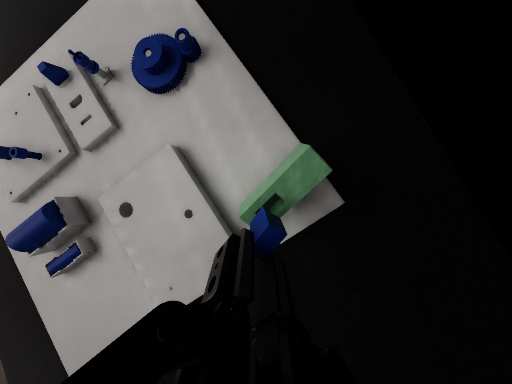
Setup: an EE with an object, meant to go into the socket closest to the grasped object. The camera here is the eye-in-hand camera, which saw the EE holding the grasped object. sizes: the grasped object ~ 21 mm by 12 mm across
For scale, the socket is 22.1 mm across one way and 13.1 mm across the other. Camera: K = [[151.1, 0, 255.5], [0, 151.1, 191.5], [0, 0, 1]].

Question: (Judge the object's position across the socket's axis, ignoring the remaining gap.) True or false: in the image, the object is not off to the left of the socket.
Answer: False
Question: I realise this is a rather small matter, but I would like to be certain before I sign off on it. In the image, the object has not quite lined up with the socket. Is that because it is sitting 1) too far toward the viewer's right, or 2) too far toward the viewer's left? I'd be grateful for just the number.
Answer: 2
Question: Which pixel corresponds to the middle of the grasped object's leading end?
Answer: [260, 217]
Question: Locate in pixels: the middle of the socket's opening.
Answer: [271, 208]
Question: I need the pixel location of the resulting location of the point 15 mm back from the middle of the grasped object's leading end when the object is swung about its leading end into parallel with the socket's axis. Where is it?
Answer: [261, 230]
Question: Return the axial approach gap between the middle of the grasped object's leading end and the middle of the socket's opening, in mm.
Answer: 9.8
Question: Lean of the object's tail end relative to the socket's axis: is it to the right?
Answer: yes
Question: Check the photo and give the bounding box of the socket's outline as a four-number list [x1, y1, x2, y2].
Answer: [254, 192, 287, 222]
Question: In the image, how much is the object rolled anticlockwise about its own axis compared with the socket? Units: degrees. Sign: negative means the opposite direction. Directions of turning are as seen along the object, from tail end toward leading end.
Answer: +9
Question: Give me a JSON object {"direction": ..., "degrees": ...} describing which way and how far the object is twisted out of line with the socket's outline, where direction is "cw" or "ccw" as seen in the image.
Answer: {"direction": "ccw", "degrees": 9}
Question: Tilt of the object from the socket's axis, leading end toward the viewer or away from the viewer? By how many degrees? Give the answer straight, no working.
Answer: 2° toward
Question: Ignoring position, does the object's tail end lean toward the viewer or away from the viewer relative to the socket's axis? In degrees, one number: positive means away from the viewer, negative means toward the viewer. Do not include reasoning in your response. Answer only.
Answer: +2
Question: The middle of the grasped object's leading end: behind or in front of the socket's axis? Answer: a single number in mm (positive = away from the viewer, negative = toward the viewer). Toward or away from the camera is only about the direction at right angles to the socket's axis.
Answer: +0.4
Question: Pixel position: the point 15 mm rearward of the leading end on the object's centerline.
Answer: [263, 230]
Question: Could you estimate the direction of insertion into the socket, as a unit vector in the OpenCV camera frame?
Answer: [-0.02, -0.36, 0.93]
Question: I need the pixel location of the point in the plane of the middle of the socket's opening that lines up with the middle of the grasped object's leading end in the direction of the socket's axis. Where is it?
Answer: [260, 210]
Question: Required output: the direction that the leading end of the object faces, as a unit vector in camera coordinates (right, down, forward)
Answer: [-0.09, -0.38, 0.92]
